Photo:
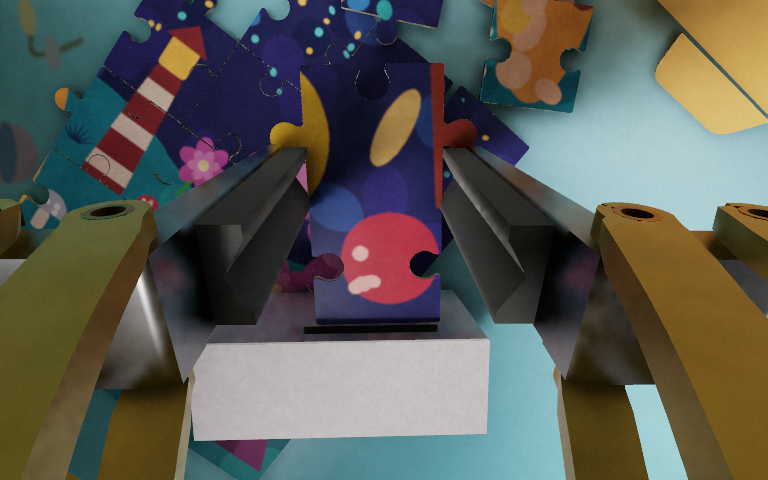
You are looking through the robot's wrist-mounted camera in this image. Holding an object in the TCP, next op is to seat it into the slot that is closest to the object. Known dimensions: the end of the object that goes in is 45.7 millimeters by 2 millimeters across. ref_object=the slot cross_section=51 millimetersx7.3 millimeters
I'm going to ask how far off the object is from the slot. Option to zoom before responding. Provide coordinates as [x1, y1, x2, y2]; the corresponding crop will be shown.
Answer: [150, 30, 570, 450]
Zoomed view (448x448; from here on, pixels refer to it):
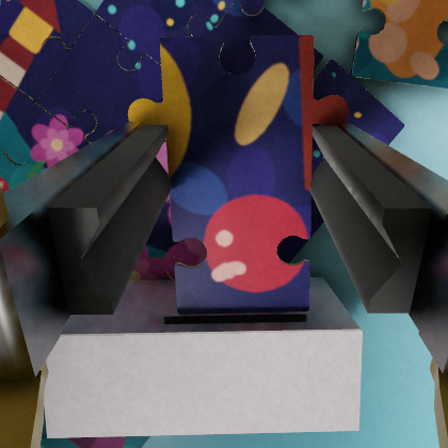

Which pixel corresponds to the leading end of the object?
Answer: (243, 311)

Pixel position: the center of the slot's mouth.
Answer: (235, 319)

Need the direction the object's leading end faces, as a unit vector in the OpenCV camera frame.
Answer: [0.02, 0.97, 0.23]

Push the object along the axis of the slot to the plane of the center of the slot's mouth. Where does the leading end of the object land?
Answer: (243, 318)

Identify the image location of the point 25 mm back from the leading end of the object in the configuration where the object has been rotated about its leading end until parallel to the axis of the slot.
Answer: (242, 241)

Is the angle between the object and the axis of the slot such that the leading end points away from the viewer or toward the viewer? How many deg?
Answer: Away, 4.8°

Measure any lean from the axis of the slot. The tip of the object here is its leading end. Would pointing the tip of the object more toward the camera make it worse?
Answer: No

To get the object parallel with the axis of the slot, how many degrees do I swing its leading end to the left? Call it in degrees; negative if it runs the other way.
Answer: 0.7

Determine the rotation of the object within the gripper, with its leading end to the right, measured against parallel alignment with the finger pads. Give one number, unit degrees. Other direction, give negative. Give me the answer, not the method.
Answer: 1.6

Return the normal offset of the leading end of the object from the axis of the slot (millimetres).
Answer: 2.8 mm
